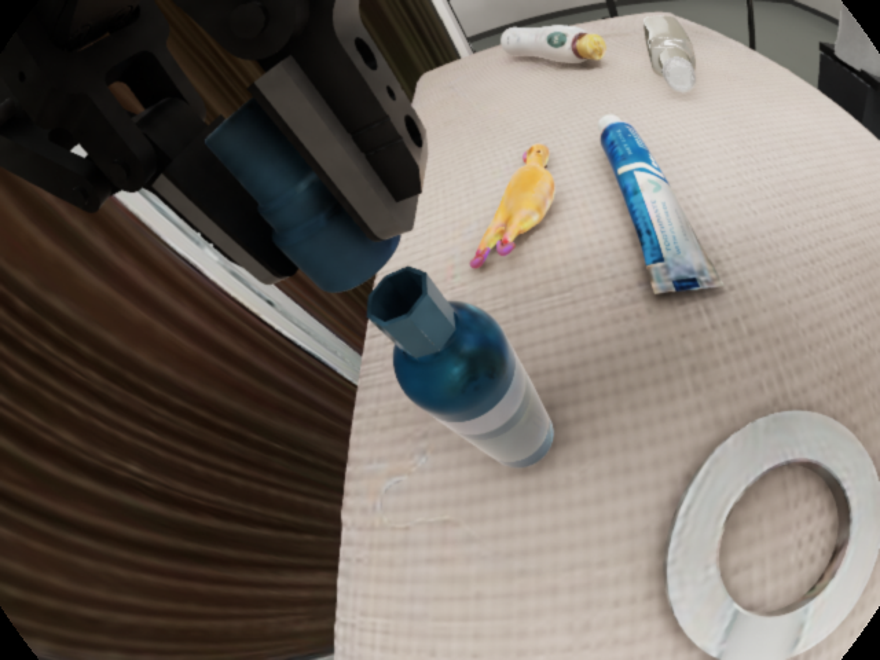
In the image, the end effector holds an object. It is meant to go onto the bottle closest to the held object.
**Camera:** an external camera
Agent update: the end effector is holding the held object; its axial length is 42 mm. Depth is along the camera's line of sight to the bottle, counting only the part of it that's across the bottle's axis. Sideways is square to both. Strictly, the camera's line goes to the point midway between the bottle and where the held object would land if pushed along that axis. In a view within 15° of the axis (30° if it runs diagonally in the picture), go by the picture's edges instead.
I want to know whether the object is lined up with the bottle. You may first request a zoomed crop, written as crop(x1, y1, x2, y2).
crop(190, 70, 530, 410)
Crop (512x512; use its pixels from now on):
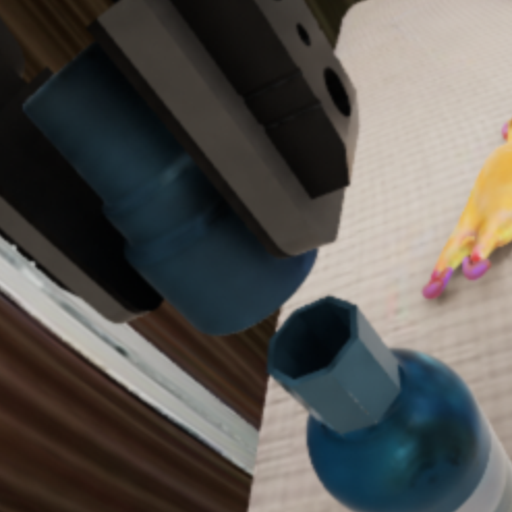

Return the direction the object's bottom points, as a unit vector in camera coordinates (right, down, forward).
[0.43, 0.53, 0.73]

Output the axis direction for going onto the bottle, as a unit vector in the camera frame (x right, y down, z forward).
[0.42, 0.51, 0.75]

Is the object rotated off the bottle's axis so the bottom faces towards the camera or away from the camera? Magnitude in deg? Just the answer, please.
Towards, 2 degrees

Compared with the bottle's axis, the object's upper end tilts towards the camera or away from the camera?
Away

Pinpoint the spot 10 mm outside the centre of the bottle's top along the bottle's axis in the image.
[278, 302]

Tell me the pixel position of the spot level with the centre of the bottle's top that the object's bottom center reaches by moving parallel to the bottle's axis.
[305, 335]

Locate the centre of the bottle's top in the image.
[310, 338]

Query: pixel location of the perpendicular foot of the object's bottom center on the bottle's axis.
[257, 278]

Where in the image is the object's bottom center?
[253, 275]

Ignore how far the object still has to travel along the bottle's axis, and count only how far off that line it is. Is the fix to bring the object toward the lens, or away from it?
Toward the lens, 1.5 mm.

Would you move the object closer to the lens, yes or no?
Yes
